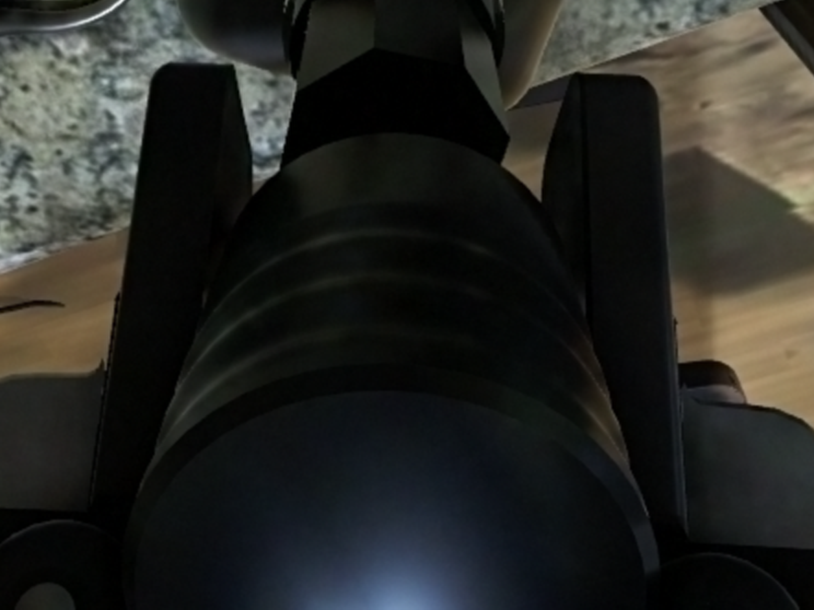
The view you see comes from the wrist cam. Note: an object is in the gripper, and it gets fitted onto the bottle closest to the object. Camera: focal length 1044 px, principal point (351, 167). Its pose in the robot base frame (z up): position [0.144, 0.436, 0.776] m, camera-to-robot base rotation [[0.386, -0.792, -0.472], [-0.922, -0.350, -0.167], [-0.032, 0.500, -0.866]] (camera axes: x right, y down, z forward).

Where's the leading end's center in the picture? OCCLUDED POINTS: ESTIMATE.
(393, 297)

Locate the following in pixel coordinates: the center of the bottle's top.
(393, 154)

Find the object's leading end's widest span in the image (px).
350 px

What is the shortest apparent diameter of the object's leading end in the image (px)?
308 px

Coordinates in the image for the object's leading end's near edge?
(393, 132)

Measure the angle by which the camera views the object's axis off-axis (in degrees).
29.1 degrees

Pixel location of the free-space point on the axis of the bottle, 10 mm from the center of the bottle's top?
(394, 202)

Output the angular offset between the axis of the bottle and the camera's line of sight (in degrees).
29.2 degrees

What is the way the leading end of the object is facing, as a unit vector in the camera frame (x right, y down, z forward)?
[0.04, -0.37, 0.93]

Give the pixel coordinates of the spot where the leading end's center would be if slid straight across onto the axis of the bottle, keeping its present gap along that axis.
(394, 299)

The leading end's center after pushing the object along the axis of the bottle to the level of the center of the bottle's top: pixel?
(393, 152)

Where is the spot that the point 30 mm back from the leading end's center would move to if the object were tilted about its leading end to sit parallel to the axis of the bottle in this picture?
(394, 588)

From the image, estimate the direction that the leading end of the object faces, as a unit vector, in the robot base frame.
[-0.12, -0.06, -0.99]

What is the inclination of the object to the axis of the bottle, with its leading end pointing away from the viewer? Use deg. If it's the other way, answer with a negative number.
+8.0

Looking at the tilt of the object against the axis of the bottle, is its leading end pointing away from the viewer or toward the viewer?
away

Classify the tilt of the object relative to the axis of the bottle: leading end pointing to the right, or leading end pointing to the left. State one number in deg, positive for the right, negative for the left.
+0.5

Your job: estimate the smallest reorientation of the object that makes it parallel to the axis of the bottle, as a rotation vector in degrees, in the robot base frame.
[4, -7, 0]

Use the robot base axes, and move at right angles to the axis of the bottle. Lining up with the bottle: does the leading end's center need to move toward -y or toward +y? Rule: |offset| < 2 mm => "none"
none

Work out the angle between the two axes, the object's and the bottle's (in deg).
8.0 degrees
